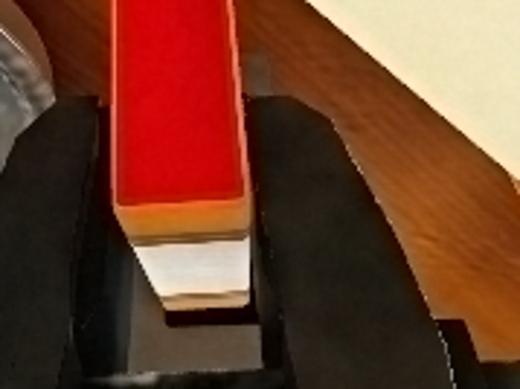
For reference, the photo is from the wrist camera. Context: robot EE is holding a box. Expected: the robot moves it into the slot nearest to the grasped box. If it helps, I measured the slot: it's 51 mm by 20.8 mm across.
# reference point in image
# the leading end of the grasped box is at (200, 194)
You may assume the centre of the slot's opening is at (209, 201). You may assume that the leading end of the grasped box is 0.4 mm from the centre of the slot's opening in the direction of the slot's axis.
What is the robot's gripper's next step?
Shift the box 1.8 mm right and 1.7 mm toward the camera. Then guide it straight in.
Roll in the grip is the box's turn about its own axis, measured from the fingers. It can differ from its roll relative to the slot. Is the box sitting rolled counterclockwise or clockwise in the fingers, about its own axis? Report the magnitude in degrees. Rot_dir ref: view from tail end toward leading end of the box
counterclockwise, 1°
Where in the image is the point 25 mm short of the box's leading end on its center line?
(193, 155)
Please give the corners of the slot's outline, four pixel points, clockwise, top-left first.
(161, 97), (248, 92), (266, 323), (164, 327)
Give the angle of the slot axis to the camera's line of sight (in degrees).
16°
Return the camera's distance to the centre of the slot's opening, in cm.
17.5 cm
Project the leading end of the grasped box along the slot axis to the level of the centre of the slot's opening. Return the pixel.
(200, 195)
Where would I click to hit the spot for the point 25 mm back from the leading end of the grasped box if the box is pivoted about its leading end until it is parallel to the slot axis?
(193, 157)
